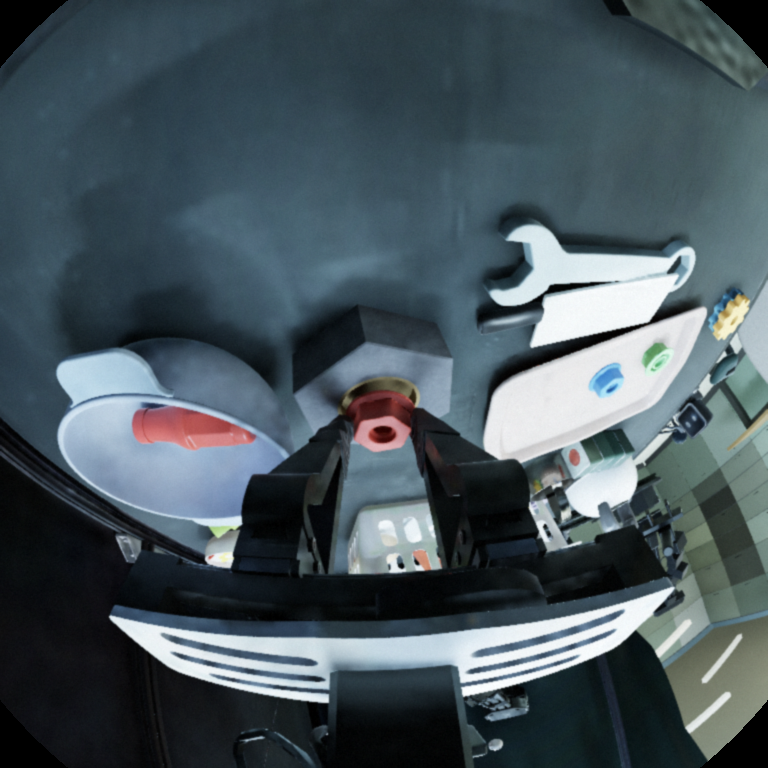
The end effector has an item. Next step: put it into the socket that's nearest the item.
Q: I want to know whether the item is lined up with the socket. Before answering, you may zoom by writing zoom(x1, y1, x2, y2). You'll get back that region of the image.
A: zoom(270, 310, 430, 470)
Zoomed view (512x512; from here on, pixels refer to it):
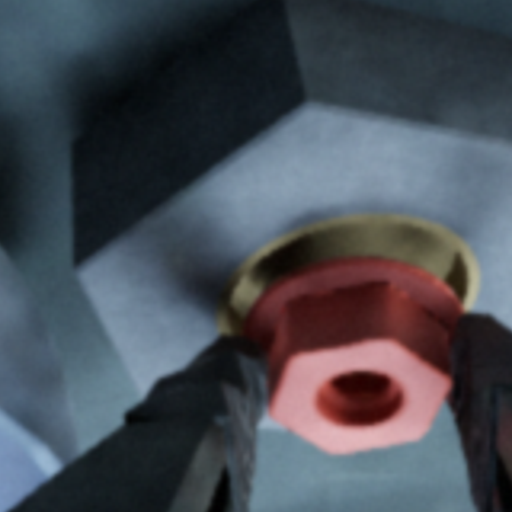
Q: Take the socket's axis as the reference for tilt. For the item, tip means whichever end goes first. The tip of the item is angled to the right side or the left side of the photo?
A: It is angled to the right side.
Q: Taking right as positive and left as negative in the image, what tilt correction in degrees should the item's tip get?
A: -6.9°
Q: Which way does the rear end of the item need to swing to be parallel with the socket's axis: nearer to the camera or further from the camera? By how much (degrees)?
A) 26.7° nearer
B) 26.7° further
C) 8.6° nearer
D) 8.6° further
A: D
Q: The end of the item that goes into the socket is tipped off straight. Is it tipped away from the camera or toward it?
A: away
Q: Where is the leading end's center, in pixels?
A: (355, 335)
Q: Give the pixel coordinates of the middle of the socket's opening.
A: (349, 304)
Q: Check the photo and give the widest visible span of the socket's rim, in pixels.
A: 245
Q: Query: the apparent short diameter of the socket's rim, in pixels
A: 146
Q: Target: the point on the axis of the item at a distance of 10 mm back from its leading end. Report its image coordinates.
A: (358, 385)
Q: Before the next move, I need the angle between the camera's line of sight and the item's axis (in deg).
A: 47.2
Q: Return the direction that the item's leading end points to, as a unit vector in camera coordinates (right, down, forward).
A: [-0.05, -0.67, 0.74]
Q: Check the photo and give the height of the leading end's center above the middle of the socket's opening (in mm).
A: 5.8
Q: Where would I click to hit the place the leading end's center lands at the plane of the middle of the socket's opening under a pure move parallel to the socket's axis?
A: (348, 305)
